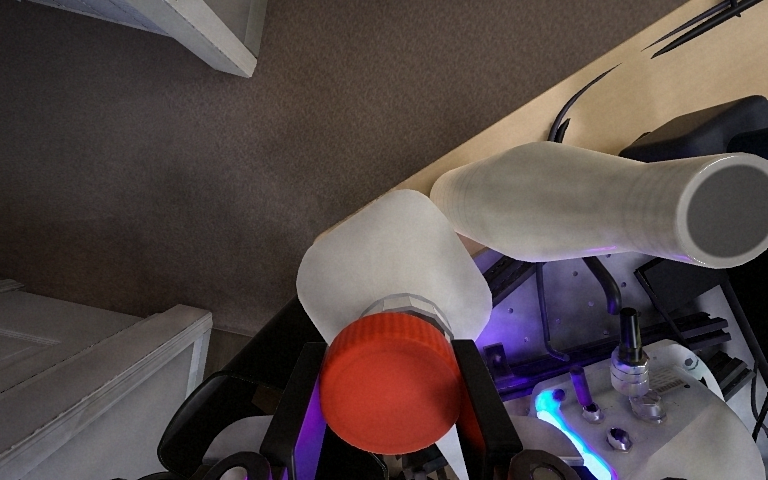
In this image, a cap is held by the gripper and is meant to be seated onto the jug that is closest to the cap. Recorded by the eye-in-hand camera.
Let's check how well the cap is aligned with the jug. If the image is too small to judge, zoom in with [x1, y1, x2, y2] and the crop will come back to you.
[270, 270, 480, 480]
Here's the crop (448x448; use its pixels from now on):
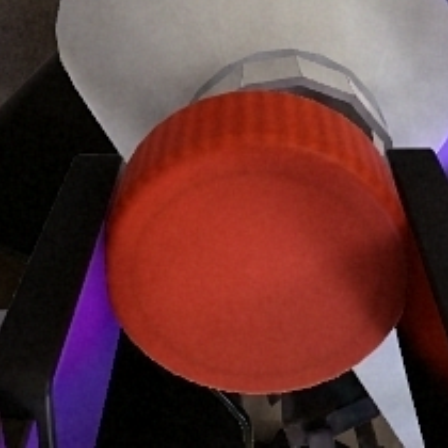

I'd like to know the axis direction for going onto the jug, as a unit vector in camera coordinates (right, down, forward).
[-0.01, -0.14, 0.99]

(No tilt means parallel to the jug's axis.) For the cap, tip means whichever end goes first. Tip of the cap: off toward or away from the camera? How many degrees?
Toward, 8°

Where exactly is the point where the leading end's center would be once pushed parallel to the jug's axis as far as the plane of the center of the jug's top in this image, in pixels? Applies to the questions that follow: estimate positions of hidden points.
(255, 186)

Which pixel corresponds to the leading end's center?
(256, 208)

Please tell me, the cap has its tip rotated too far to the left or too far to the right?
Too far to the right.

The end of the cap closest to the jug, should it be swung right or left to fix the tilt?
It should be swung left.

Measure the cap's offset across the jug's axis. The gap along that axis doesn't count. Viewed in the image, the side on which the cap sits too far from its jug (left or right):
Left

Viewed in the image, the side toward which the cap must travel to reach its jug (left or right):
Right

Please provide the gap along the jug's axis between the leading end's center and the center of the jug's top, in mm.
5.8

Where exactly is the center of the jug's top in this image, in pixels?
(288, 183)

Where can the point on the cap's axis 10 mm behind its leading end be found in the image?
(256, 261)

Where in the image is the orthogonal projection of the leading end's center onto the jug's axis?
(292, 204)
